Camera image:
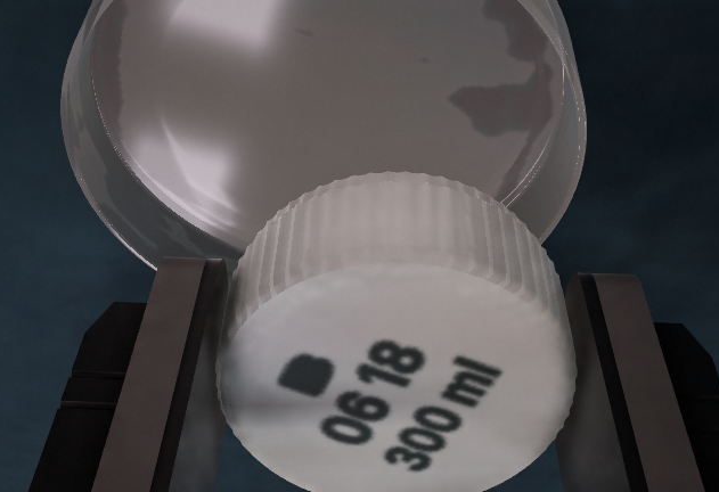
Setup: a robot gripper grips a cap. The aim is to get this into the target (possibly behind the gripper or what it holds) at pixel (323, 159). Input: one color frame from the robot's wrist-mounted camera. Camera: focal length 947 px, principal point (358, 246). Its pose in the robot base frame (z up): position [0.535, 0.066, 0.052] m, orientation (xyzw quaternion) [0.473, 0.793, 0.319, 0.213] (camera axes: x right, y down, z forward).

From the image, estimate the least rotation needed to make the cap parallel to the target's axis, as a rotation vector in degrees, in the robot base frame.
[-3, 7, 0]

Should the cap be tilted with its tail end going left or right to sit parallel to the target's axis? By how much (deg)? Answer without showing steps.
0°

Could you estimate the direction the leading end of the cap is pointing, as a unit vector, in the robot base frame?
[0.12, 0.05, -0.99]

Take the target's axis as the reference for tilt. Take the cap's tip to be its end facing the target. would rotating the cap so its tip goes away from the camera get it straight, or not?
no

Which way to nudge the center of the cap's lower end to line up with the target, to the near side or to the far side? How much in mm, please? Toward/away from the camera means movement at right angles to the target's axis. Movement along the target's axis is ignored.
Near side, 18 mm

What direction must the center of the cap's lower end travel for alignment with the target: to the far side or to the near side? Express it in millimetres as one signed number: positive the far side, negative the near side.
-18

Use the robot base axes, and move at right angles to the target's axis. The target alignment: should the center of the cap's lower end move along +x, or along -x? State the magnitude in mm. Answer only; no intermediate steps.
-x, 12 mm
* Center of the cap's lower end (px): (394, 299)
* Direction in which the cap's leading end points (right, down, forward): [0.03, -0.61, 0.79]
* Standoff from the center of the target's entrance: 5 mm
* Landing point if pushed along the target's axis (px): (394, 270)
